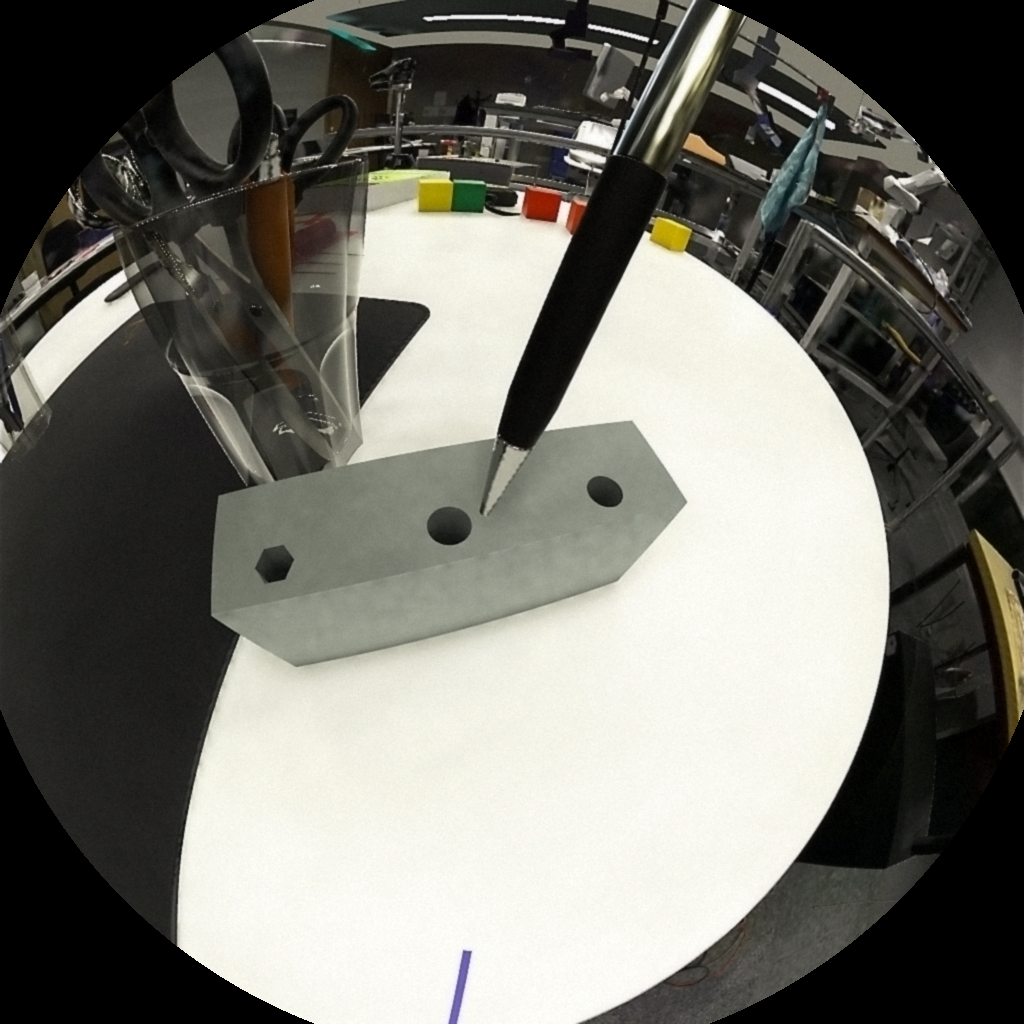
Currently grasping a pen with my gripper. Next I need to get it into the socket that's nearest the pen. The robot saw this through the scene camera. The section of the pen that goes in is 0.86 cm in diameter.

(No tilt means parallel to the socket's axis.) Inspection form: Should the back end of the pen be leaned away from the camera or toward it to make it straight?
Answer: The back end should be leaned 11° toward the camera.

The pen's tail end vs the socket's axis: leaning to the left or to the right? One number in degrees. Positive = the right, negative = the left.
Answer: +11

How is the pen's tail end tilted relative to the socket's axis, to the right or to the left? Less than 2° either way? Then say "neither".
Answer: Right

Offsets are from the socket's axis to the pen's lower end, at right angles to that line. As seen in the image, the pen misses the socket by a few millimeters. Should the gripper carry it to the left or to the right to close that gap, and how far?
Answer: To the left, 7.3 mm

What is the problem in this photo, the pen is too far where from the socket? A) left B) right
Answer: B

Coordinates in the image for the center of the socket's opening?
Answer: (449, 525)

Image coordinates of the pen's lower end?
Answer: (484, 512)

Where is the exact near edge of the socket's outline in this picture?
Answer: (447, 545)

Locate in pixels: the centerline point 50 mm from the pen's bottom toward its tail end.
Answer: (589, 274)

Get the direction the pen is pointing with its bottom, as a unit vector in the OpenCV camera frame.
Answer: [-0.33, 0.67, 0.67]

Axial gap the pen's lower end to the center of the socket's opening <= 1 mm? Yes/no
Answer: No

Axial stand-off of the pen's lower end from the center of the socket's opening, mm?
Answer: 6.5 mm

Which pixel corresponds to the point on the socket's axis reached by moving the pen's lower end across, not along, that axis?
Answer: (449, 508)

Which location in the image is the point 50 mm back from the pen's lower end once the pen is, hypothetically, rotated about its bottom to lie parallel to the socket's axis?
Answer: (525, 272)

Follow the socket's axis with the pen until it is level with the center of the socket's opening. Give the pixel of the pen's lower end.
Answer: (481, 529)
